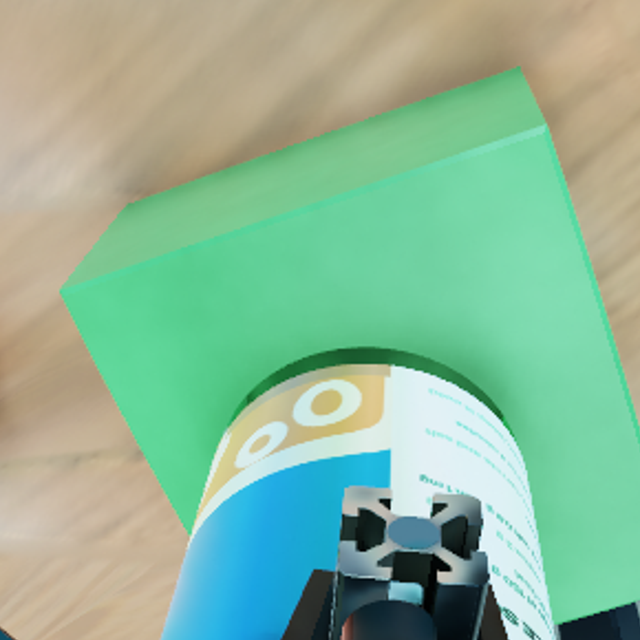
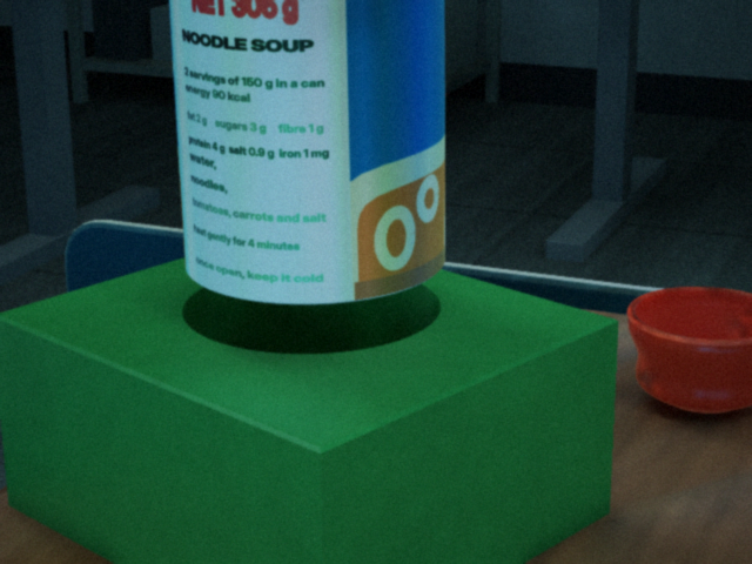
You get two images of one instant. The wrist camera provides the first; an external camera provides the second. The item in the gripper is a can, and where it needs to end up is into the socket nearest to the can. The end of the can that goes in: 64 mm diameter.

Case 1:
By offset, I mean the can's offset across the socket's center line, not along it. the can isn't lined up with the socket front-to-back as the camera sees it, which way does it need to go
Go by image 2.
back, away from the camera
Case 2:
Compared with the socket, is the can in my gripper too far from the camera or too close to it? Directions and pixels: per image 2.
It's too close to the camera.
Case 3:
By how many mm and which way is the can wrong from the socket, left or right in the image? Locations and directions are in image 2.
1.2 mm right
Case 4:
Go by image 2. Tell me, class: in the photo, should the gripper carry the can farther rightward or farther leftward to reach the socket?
It should carry it farther leftward.
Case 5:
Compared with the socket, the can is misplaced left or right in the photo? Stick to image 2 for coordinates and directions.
Right
